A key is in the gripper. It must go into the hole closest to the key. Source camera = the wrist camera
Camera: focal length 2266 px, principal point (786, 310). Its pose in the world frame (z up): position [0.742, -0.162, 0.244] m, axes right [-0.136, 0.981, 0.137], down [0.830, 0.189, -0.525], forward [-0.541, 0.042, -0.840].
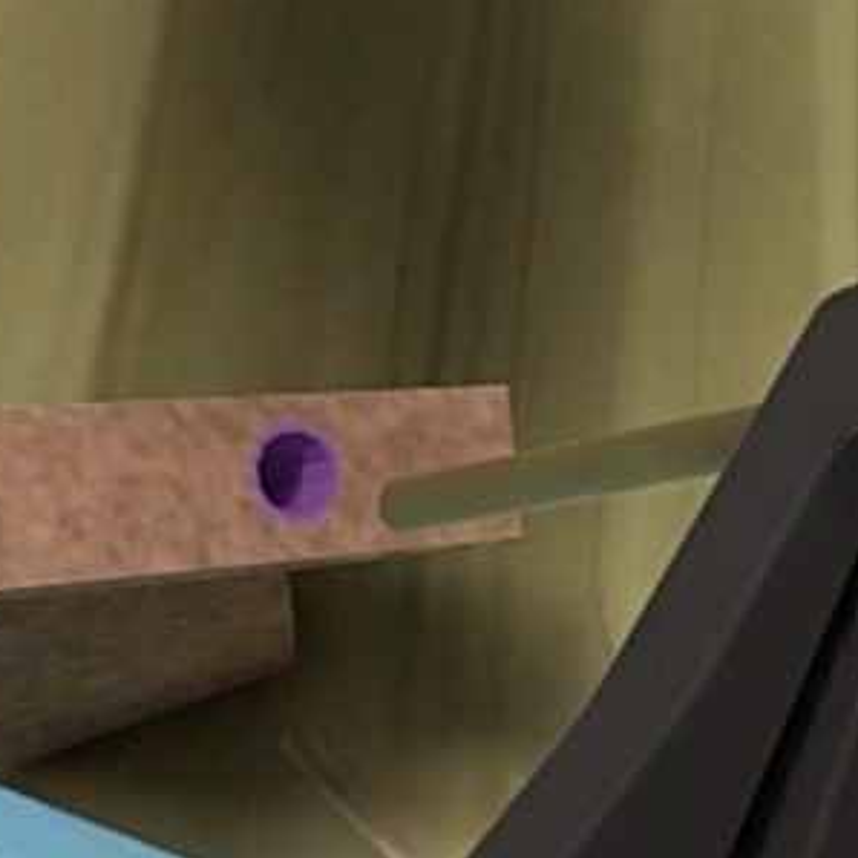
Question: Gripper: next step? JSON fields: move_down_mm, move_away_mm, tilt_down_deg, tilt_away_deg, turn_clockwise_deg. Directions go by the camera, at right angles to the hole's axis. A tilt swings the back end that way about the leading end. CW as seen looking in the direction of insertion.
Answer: {"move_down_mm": -4.2, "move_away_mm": -0.4, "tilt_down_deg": 1, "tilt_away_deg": -9, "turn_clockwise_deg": 0}

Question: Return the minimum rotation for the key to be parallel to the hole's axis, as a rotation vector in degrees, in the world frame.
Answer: [7, 4, -5]

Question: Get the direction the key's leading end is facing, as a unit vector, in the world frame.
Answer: [-0.07, -0.70, -0.71]

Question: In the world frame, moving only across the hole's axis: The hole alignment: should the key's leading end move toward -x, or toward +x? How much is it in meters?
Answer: 0.003 m -x

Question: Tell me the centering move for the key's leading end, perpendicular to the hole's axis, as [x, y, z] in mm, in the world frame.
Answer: [-3.2, -1.7, 2.1]

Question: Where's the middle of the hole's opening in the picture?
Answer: (295, 472)

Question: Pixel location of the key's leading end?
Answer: (399, 506)

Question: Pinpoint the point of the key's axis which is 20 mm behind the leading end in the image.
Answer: (581, 471)

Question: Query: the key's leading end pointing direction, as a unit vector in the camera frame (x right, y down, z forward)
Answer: [-0.78, 0.18, 0.60]

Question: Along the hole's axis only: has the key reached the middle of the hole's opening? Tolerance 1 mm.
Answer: No

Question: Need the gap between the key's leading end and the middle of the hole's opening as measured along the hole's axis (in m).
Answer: 0.014

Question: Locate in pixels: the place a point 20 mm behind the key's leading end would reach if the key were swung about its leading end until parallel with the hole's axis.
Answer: (551, 482)

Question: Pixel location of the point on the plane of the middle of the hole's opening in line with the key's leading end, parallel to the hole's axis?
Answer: (307, 521)

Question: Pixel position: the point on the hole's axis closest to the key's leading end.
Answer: (386, 455)
